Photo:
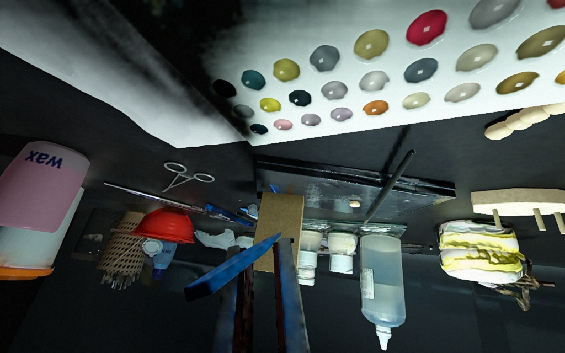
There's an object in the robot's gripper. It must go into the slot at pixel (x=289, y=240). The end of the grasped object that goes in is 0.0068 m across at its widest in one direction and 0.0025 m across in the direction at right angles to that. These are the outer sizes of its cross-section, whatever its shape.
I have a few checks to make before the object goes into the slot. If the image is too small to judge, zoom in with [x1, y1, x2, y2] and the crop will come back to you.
[220, 200, 320, 300]
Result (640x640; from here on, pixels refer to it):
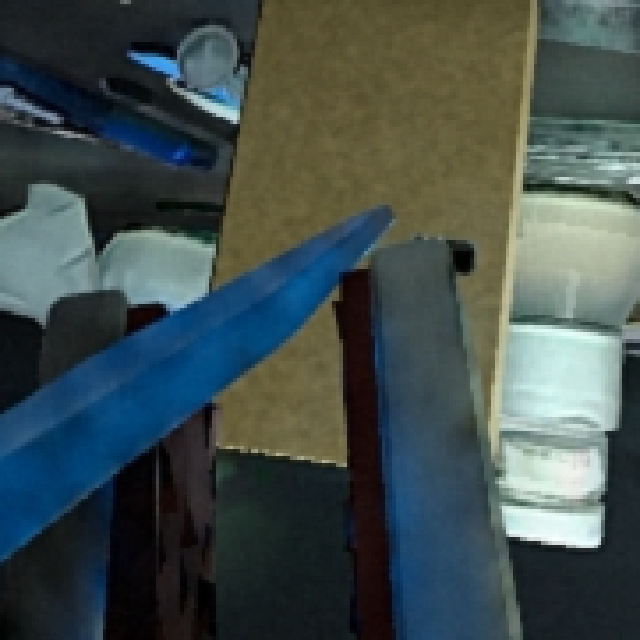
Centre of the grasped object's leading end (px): (371, 219)
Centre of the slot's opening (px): (442, 255)
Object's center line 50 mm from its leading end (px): (313, 259)
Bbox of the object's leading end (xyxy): [347, 203, 395, 236]
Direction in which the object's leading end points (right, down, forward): [0.08, 0.20, 0.98]

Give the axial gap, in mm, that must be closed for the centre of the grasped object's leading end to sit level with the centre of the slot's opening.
Can't tell exactly from nearly end-on: roughly 2 to 22 mm. A side view would help.
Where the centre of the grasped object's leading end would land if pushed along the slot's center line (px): (383, 233)

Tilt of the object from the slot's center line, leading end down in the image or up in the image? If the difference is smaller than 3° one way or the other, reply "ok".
Up

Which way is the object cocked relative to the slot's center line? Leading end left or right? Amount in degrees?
Left, 1°

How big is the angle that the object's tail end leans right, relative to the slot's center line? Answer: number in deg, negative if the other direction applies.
1

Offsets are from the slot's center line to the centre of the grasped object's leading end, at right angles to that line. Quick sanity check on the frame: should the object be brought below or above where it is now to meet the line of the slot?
Below

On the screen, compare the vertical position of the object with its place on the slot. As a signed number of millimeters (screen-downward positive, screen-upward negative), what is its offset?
-2.9 mm

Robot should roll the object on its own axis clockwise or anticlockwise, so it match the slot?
clockwise

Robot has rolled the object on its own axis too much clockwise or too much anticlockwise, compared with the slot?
anticlockwise

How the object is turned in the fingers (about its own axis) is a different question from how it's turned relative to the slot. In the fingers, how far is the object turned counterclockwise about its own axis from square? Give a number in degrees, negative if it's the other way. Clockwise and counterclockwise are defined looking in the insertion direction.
12
